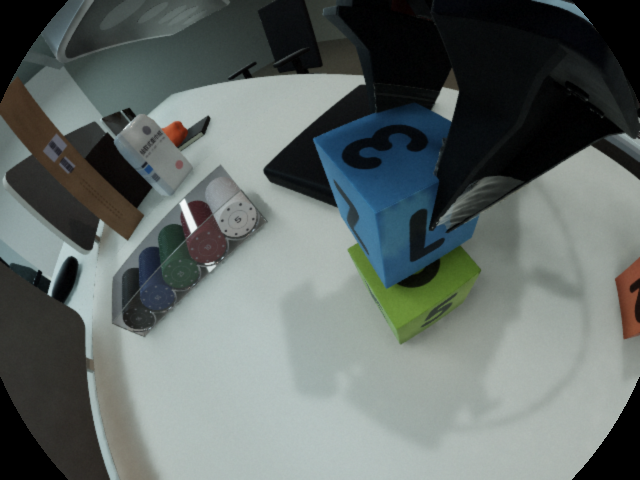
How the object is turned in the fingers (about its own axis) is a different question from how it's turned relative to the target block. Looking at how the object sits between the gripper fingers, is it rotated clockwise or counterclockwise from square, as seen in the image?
Counterclockwise
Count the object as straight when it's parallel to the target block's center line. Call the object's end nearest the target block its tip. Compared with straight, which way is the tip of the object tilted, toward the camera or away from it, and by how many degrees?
Toward the camera, 2°
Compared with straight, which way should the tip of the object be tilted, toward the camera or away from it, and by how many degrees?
Away from the camera, 2°
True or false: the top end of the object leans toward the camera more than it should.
False
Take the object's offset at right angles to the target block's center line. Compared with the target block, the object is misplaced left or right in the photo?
Left
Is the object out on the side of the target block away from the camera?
Yes
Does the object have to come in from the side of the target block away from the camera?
Yes
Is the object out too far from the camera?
Yes
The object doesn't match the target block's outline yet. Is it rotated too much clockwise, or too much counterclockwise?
It's rotated too much clockwise.
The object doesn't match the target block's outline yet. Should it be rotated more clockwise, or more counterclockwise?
It should be rotated more counterclockwise.
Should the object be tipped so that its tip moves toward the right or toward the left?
Its tip should move toward the right.
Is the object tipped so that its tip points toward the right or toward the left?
Its tip points toward the left.
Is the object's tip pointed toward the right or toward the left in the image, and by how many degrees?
Toward the left, 3°
